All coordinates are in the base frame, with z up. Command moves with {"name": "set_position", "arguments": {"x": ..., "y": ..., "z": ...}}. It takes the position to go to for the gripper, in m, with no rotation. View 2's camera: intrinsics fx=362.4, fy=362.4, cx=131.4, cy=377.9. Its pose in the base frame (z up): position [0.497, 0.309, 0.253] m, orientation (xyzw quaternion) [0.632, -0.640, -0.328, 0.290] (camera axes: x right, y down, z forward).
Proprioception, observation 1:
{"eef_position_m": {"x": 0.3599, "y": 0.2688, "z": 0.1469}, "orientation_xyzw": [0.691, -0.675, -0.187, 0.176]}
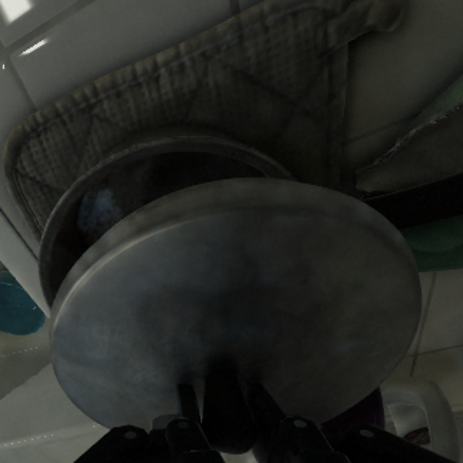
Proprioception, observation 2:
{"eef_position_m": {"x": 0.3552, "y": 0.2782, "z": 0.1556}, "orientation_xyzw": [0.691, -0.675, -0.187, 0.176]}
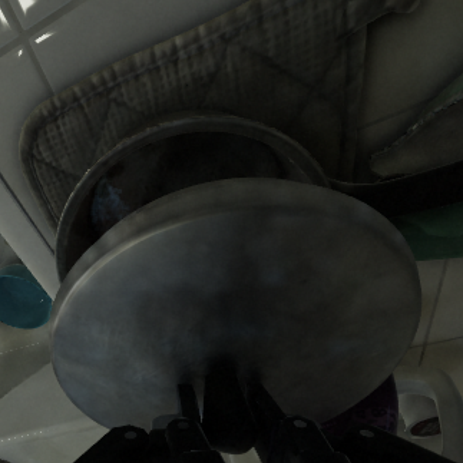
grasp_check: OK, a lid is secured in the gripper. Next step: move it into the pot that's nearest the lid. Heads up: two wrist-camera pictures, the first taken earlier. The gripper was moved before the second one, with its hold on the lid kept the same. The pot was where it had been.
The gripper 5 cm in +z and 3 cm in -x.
{"name": "set_position", "arguments": {"x": 0.3252, "y": 0.2782, "z": 0.2056}}
